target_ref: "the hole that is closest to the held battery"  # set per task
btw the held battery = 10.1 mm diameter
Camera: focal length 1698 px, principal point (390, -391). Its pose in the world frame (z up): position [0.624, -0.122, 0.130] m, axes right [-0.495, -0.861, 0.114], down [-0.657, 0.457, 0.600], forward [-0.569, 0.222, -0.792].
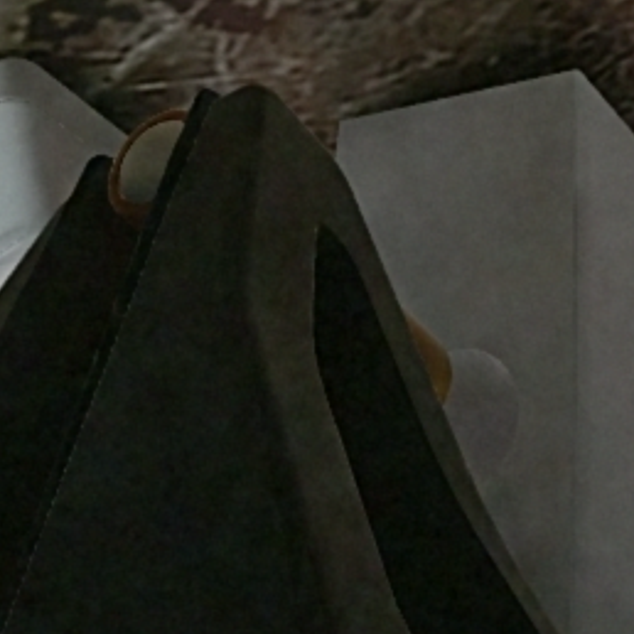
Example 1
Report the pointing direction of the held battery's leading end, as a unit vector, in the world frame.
[-1.00, -0.01, 0.06]

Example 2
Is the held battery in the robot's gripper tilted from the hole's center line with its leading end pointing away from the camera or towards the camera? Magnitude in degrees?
towards, 3 degrees

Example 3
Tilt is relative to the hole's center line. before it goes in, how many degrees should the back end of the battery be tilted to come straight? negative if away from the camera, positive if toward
+3°

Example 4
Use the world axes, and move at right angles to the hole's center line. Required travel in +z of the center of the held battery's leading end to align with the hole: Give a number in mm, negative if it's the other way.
-3

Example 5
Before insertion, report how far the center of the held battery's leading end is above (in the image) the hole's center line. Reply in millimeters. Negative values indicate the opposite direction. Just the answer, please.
0

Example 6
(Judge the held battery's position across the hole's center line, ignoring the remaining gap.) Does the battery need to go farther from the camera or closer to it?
Farther from the camera, by 4 mm.

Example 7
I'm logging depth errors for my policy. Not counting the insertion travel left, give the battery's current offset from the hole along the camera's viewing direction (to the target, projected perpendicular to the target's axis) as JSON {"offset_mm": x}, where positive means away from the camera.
{"offset_mm": -4}

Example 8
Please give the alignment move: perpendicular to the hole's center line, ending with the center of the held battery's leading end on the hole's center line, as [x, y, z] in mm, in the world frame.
[0.0, 2.4, -3.5]

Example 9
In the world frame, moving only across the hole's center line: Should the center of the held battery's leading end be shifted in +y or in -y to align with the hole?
+y
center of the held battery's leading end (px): (414, 392)
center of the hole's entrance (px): (455, 420)
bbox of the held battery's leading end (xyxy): [371, 342, 459, 445]
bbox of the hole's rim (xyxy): [393, 348, 519, 496]
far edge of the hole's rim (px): (409, 383)
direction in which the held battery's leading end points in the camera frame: [0.51, 0.69, 0.52]
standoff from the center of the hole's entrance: 14 mm
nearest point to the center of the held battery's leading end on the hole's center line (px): (389, 367)
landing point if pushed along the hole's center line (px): (480, 445)
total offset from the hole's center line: 4 mm
